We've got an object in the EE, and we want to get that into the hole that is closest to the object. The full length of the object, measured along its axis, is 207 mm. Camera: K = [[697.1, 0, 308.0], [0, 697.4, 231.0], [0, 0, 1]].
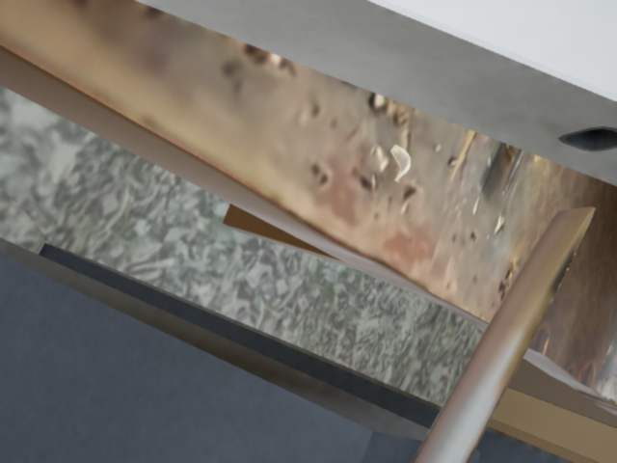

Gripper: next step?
Swing the object's rear end 10 degrees to the right and 7 degrees away from the viewer, pivoting on its leading end. Then slide it straight in.
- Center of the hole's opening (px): (597, 139)
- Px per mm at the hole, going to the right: 8.1
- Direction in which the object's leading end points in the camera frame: [0.51, -0.85, 0.12]
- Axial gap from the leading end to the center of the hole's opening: 9.8 mm
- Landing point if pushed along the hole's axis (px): (597, 139)
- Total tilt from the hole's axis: 12 degrees
